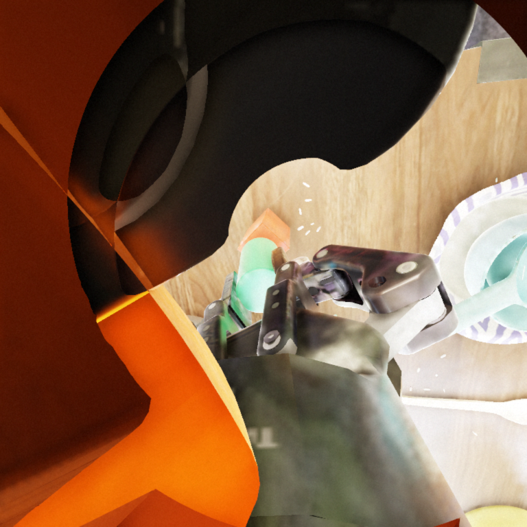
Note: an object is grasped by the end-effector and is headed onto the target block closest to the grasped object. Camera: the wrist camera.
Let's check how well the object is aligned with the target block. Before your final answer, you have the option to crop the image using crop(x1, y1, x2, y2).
crop(190, 180, 320, 310)
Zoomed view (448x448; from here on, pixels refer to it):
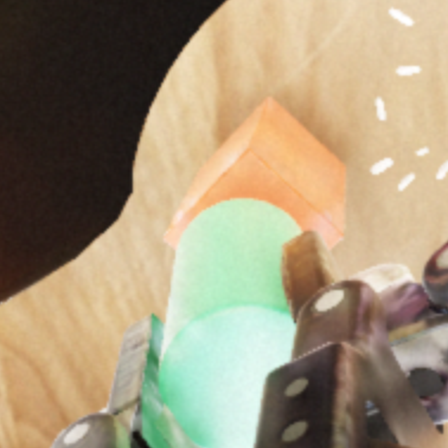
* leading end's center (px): (242, 259)
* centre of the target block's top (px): (252, 237)
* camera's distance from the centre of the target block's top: 22.9 cm
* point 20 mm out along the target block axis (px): (243, 268)
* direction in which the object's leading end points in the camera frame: [-0.03, -0.38, 0.92]
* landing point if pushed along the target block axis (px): (244, 254)
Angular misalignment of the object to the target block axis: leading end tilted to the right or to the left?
left
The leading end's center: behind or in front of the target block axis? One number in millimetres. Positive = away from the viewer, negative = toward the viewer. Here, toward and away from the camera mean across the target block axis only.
4.2
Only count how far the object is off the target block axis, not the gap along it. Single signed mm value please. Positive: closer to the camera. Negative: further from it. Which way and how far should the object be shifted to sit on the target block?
4.2
